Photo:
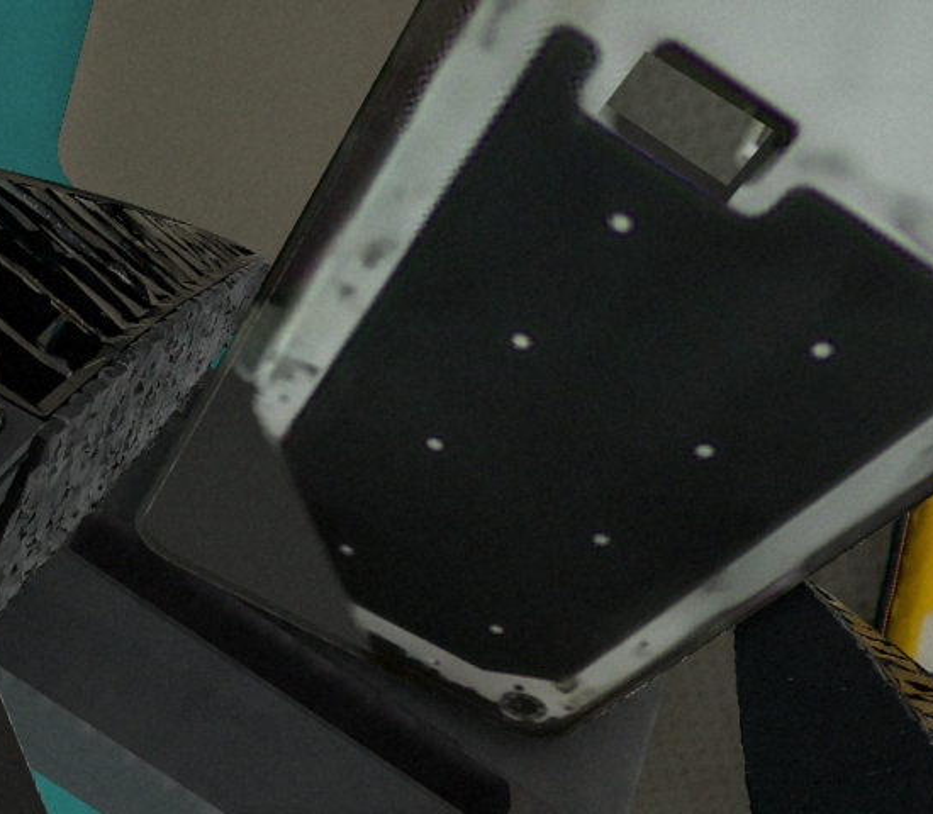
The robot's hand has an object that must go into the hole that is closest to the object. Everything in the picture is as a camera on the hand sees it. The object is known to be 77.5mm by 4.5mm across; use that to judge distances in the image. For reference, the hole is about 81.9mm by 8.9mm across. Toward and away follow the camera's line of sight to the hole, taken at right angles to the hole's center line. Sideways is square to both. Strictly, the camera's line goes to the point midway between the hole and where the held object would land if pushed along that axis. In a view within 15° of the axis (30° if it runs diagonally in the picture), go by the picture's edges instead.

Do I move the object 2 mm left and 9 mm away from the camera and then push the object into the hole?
Not yet. That move goes the wrong way. Turn the object 9 degrees clockwise, as seen from its rear end. Shift the object 2 mm left and 9 mm towards the camera. Then push it straight in.
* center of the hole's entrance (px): [297, 670]
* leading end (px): [345, 638]
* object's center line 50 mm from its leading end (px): [500, 480]
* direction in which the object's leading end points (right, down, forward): [-0.48, 0.56, 0.68]
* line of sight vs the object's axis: 34 degrees
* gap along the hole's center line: 2 mm
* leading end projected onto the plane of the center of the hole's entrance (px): [340, 643]
